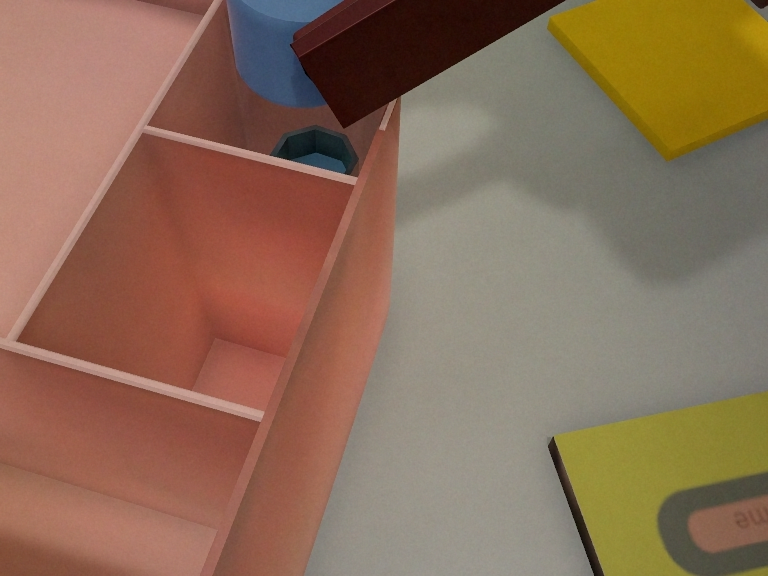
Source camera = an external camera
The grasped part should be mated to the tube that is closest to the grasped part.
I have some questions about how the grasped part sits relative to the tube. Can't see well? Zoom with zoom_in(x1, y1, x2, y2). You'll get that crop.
zoom_in(200, 20, 470, 290)
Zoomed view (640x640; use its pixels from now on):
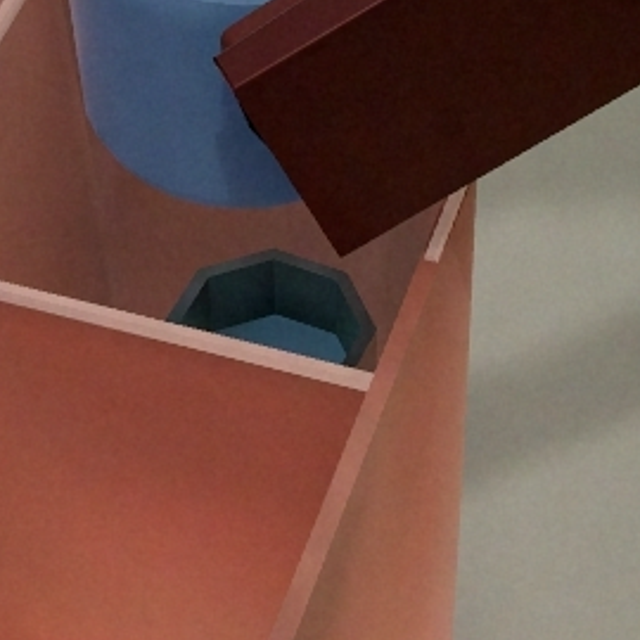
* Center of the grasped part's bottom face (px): (238, 110)
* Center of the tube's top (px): (269, 326)
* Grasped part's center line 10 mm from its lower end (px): (239, 13)
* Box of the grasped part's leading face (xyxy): [86, 12, 387, 215]
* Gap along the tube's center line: 2.88 cm
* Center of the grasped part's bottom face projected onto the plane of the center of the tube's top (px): (252, 333)
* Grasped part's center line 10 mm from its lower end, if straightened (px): (232, 16)
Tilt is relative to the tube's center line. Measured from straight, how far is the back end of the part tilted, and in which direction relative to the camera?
2°, away from the camera
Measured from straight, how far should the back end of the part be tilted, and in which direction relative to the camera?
2°, toward the camera
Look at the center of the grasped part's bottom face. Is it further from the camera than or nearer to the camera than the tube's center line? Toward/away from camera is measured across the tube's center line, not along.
Nearer
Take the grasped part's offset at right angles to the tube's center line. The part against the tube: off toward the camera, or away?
toward the camera
